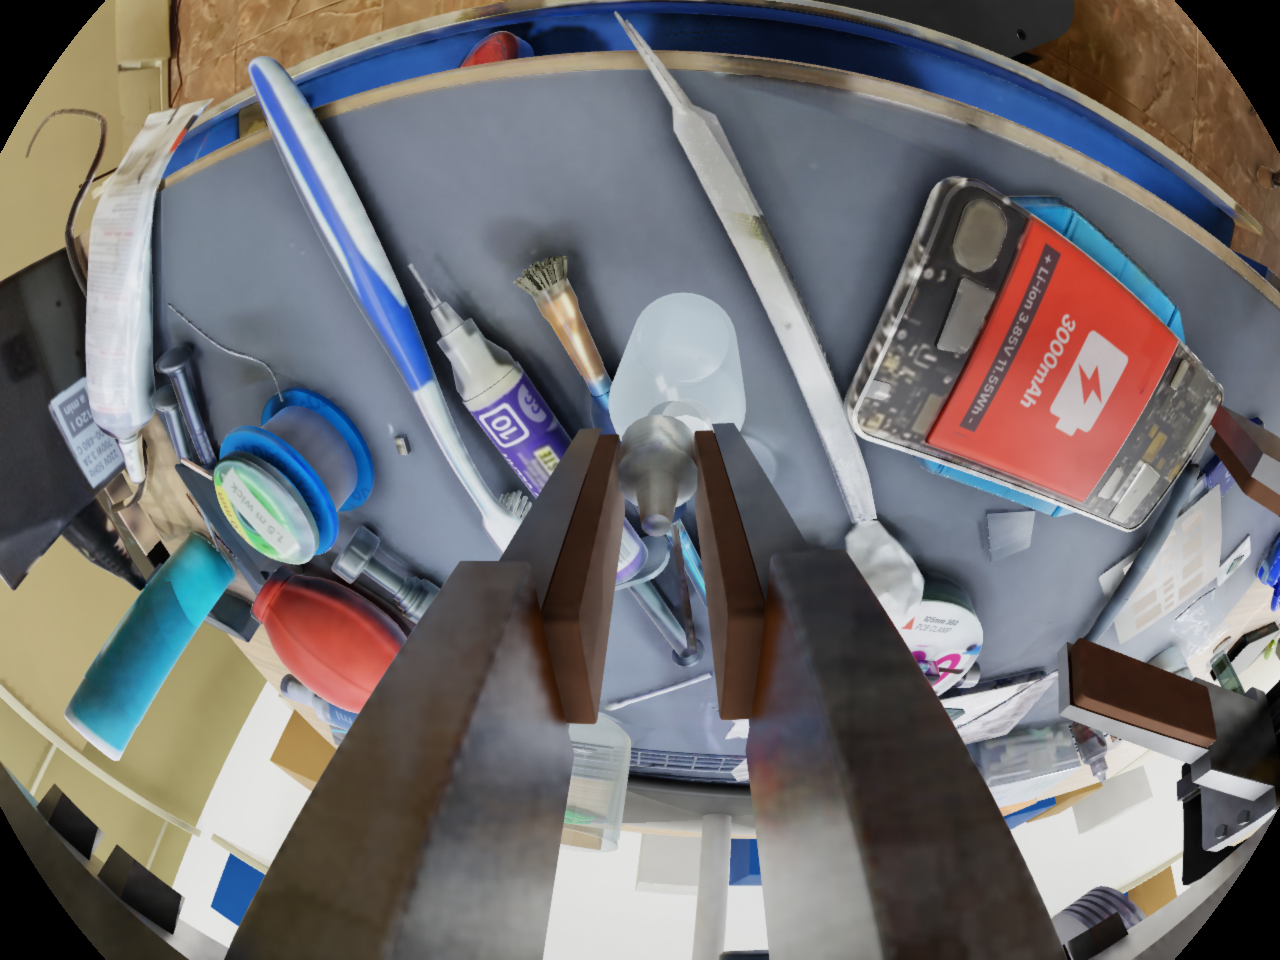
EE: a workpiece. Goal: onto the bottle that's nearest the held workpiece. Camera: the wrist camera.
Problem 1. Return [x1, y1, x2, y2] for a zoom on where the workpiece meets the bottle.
[510, 350, 760, 600]
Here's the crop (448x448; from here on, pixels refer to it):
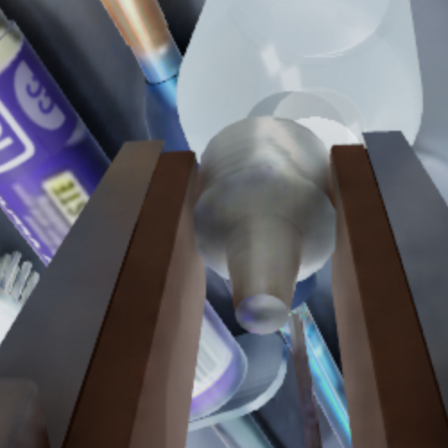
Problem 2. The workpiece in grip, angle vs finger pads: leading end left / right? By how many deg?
1° right
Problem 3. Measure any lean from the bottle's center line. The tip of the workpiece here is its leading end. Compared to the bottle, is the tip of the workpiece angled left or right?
Left.
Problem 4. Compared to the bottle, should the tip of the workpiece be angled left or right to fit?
Right.
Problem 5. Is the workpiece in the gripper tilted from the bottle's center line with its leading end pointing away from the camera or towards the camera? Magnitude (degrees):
1° away
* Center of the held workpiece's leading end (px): (266, 175)
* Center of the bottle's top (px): (315, 159)
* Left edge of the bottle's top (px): (265, 154)
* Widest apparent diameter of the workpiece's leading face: 135 px
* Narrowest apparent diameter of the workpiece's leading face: 113 px
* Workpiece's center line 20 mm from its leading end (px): (261, 316)
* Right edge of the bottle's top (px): (364, 165)
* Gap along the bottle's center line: 3.3 mm
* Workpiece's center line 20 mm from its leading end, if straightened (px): (246, 317)
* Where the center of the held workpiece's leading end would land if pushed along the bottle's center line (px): (268, 156)
